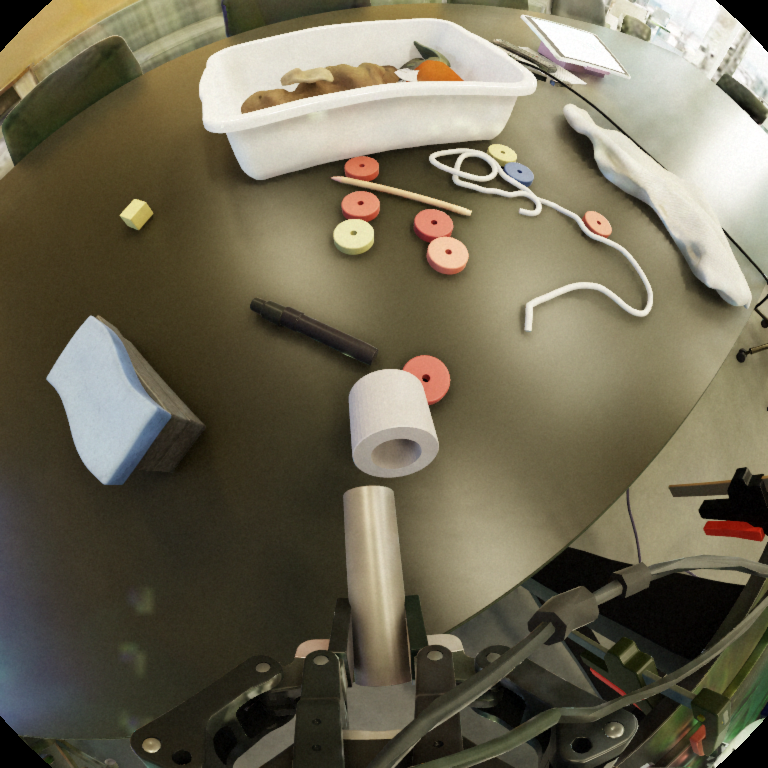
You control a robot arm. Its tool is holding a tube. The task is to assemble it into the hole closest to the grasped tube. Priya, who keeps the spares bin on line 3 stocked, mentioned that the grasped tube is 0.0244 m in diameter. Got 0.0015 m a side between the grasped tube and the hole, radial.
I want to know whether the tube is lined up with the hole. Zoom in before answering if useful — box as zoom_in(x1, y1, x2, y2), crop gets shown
zoom_in(200, 350, 550, 700)
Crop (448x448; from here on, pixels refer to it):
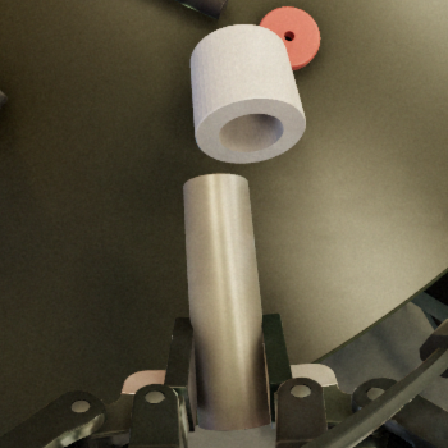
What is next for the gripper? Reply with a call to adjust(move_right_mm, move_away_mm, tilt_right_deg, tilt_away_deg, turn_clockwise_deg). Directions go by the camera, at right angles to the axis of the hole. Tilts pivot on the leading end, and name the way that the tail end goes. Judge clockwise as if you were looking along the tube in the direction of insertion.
adjust(16.7, 3.3, 2, -9, 0)
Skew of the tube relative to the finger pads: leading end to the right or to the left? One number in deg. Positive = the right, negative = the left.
-2
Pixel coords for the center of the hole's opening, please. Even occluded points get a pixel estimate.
x=251, y=134
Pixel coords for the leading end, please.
x=215, y=185
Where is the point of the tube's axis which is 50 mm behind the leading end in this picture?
x=226, y=316
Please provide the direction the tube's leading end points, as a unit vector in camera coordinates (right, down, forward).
[-0.09, -0.78, 0.62]
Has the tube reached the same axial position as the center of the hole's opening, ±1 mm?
No
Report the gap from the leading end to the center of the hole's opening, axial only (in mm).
23.8 mm
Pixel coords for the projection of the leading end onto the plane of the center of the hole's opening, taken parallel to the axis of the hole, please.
x=210, y=134
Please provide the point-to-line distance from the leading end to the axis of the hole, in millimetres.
17.0 mm
